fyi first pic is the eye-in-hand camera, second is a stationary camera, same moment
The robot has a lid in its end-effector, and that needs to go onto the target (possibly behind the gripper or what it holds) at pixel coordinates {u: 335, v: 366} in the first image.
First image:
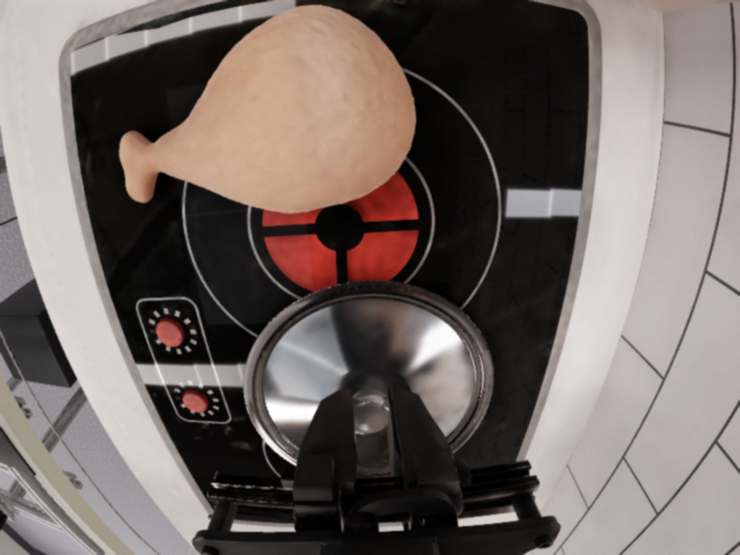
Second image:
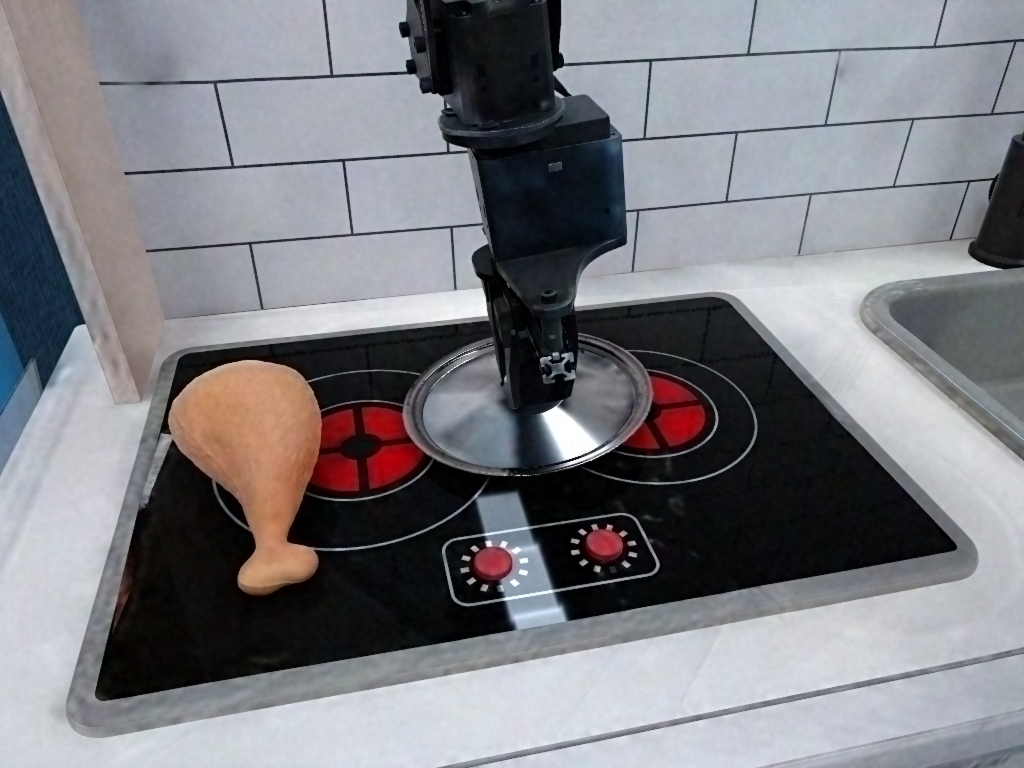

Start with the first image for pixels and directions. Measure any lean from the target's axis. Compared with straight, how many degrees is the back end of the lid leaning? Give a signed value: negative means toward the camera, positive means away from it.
-6°
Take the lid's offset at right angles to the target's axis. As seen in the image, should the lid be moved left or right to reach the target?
Left
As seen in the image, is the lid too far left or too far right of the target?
Too far right
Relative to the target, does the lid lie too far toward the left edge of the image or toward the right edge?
It lies too far toward the right edge.
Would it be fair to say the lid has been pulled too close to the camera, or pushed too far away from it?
pushed
